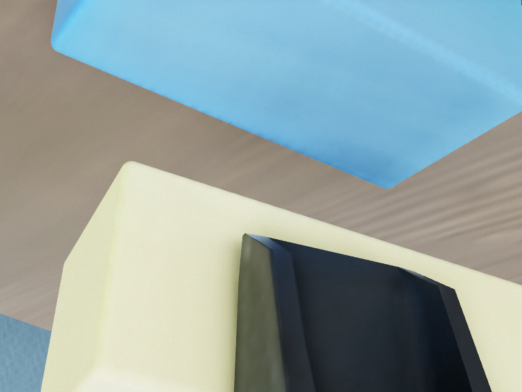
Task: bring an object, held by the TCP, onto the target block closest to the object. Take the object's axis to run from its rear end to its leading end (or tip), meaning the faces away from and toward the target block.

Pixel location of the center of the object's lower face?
(289, 271)
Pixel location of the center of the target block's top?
(295, 78)
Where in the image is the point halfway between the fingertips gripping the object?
(261, 334)
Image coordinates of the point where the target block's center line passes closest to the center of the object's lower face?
(294, 200)
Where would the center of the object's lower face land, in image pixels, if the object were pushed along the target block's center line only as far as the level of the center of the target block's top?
(291, 162)
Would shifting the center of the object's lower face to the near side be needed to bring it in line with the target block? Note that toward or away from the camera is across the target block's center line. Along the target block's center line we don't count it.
yes
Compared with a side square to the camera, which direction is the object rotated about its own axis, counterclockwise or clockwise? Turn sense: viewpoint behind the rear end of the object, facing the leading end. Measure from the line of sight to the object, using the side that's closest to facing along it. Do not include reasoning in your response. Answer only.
clockwise
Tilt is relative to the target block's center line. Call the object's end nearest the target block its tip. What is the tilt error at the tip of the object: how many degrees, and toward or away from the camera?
5.0° away from the camera
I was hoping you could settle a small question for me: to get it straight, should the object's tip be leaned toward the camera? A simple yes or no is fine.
Yes
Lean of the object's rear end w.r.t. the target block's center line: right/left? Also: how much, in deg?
left, 0.5 degrees
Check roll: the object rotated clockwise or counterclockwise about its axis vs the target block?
counterclockwise
